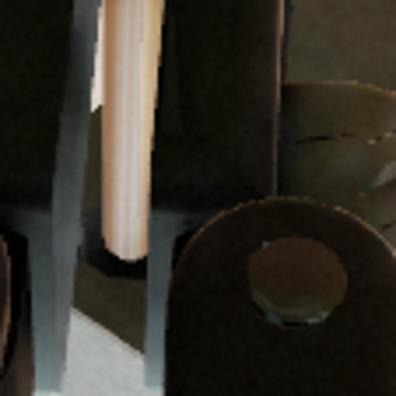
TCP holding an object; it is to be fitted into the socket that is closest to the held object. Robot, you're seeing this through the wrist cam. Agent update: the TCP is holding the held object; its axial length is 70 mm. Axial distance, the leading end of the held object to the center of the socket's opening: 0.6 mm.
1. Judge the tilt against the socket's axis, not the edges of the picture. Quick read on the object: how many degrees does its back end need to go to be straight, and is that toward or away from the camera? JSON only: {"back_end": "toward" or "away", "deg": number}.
{"back_end": "away", "deg": 7}

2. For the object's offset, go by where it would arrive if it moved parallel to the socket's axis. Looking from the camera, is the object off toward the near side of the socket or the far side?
Near side
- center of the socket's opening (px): (130, 236)
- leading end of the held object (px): (130, 262)
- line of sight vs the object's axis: 32°
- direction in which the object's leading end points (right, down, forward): [-0.01, 0.61, 0.79]
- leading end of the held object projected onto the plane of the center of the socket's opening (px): (130, 267)
